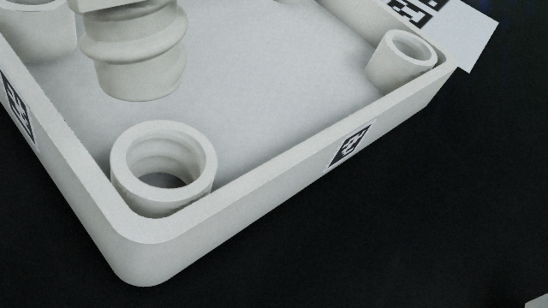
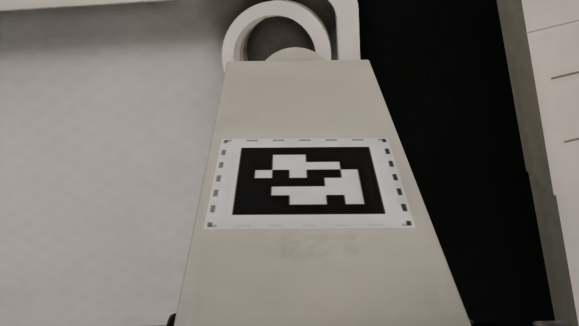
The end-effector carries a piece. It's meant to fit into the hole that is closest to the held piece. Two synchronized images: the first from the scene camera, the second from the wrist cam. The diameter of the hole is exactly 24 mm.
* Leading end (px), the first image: (142,81)
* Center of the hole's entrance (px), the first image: (167,156)
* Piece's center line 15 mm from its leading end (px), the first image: (133,23)
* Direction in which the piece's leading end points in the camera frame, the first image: [-0.09, 0.74, 0.67]
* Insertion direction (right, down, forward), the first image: [-0.28, 0.62, 0.73]
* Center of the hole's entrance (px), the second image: (274,57)
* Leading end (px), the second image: (295,84)
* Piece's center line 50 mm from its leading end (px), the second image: (301,178)
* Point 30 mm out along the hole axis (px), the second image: (265,68)
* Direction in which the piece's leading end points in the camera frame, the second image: [-0.02, -0.46, 0.89]
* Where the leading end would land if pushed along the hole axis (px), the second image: (299,70)
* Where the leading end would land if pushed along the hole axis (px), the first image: (139,156)

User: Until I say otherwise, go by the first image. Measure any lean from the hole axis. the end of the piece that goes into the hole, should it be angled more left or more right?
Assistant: left

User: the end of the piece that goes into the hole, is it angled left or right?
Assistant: right

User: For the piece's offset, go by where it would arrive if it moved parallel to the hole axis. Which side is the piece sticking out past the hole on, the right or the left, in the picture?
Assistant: left

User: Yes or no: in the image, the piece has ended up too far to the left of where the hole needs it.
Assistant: Yes

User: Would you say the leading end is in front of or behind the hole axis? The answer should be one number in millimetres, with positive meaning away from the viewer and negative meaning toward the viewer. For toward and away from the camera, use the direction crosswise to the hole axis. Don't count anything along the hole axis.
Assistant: -1

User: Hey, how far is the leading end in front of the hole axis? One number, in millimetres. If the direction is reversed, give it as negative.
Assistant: +1

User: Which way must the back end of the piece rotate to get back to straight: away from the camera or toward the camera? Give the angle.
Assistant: Toward the camera, 9°

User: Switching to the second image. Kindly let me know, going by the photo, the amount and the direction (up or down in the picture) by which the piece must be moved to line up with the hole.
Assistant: Up, 4 mm

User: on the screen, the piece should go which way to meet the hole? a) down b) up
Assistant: b

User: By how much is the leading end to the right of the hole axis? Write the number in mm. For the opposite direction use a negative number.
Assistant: +7

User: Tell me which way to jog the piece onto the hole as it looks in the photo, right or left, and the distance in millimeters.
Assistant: Left, 7 millimeters
